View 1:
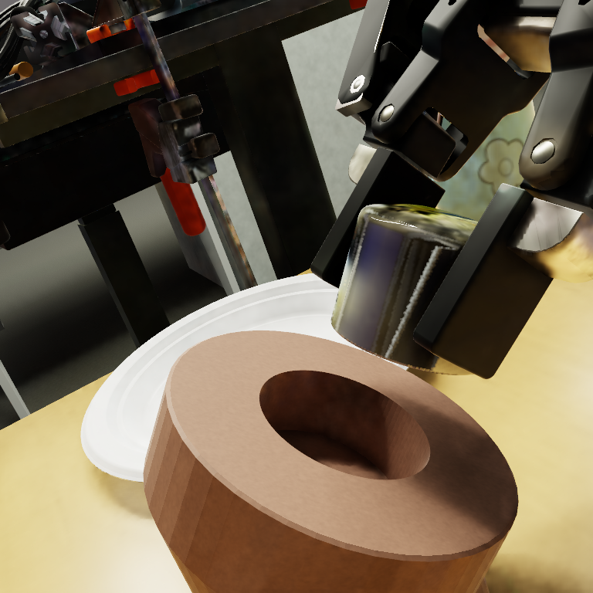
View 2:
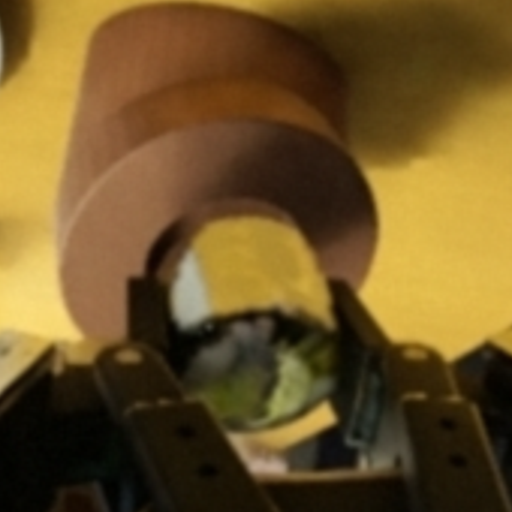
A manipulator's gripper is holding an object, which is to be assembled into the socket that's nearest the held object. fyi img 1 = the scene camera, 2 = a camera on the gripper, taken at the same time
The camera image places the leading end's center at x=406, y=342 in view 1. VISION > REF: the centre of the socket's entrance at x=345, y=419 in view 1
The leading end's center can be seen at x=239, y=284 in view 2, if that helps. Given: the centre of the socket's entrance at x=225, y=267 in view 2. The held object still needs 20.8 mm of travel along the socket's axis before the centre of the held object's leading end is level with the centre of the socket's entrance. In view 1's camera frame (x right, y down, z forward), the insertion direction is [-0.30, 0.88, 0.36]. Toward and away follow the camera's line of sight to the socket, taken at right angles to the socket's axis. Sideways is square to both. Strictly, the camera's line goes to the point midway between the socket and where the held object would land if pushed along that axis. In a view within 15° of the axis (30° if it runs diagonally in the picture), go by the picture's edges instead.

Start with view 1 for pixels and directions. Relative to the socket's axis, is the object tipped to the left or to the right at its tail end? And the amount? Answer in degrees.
Left, 6.0 deg

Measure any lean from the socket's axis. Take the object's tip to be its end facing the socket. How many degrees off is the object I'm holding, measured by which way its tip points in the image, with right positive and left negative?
6.0°

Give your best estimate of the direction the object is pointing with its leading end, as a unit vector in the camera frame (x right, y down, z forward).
[-0.23, 0.94, 0.25]

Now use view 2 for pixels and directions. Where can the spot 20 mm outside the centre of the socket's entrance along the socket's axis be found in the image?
x=243, y=318

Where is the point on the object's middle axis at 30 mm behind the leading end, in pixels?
x=252, y=380

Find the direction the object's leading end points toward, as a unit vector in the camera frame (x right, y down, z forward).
[0.03, -0.61, 0.80]

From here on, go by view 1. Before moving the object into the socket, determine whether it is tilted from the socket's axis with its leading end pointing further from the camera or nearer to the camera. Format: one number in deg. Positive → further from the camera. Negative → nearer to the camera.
-5.4

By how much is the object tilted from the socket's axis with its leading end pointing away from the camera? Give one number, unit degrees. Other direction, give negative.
-5.4

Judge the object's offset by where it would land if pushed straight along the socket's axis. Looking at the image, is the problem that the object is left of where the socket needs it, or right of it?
It's right of it.

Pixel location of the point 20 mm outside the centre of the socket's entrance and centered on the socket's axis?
x=373, y=349

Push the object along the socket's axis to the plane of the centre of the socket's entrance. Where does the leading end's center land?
x=377, y=412

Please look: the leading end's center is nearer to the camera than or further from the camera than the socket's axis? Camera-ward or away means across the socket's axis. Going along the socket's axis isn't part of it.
Further

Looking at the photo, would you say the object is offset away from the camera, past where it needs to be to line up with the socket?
Yes

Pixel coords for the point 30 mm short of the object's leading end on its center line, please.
x=441, y=223

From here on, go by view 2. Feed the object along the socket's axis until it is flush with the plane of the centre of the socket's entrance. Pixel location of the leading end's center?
x=219, y=231
